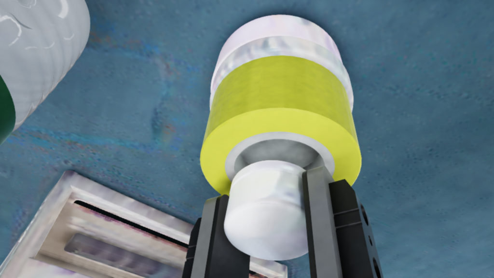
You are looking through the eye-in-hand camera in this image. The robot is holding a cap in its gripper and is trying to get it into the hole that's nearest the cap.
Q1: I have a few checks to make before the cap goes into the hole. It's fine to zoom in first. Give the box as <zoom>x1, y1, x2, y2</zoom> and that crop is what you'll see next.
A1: <zoom>150, 78, 350, 278</zoom>
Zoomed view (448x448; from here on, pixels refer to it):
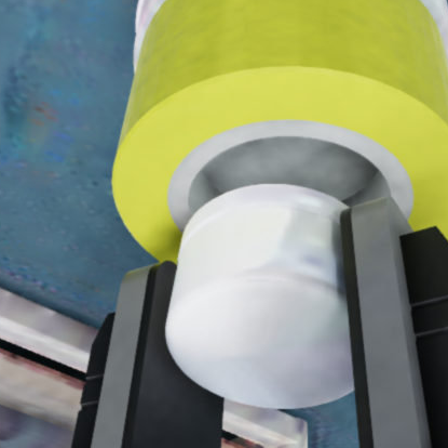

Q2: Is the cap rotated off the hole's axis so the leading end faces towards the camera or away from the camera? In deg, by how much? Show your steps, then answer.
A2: Leading end at (277, 249)
10 mm back along its center line: (274, 301)
If it were straight, that would be at (275, 305)
The difference has a component of 3.5 px towards the camera
At about 3.69 px/mm, that's 3.5 / 3.69 = 0.9 mm
Its rear end leans asin(0.9 / 10) = 5° that way, so its leading end points away from the camera
Final answer: Away, 5°

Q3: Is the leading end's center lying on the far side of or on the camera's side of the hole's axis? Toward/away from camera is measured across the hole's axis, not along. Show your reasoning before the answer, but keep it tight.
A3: Leading end at (277, 249), hole at (288, 205)
Gap along the axis ≈ 5.4 mm
Pushed straight in, it lands at (277, 222)
Its miss has a component of 17.3 px away from the camera
Scale that way ≈ 3.92 px/mm
Offset = 17.3 / 3.92 = 4.4 mm
Final answer: Far side

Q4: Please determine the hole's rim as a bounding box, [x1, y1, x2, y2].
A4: [188, 136, 391, 263]

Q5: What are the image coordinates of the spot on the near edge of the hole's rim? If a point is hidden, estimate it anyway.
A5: (289, 134)

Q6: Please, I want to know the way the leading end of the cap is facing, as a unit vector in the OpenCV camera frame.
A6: [0.10, -0.64, 0.76]
